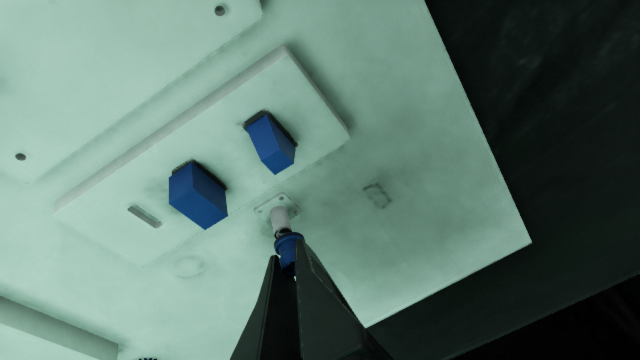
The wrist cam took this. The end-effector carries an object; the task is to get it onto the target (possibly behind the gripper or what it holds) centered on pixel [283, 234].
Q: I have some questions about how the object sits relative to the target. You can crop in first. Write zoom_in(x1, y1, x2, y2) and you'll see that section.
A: zoom_in(250, 190, 350, 290)
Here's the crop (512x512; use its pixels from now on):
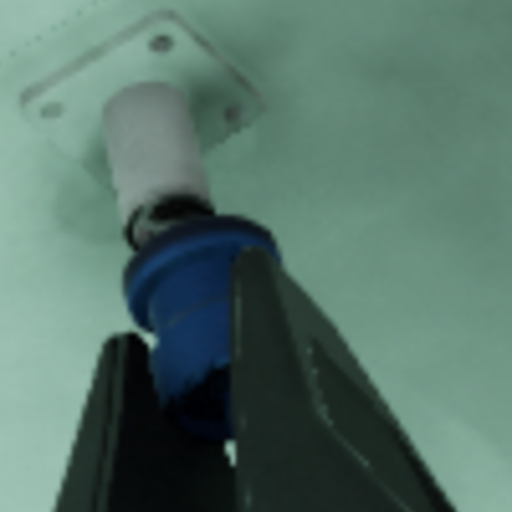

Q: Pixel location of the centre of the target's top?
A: [171, 229]

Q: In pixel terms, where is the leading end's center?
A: [198, 263]

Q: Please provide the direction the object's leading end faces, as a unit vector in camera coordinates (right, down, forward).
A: [-0.28, -0.70, 0.66]

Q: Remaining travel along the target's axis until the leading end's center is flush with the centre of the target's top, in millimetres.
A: 3.2 mm

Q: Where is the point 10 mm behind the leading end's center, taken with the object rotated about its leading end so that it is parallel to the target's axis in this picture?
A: [219, 351]

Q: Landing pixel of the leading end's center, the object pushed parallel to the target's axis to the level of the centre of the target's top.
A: [192, 236]

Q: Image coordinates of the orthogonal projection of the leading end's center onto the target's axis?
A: [177, 256]

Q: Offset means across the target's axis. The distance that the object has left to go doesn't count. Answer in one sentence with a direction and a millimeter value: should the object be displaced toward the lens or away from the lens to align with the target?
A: It should be displaced 1.6 mm toward the lens.

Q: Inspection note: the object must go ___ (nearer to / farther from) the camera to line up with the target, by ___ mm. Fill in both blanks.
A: Nearer to, 1.6 mm

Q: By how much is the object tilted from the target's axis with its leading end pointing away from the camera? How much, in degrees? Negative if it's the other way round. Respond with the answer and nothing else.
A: -4

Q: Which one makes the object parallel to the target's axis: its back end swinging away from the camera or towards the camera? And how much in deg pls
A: towards, 4°
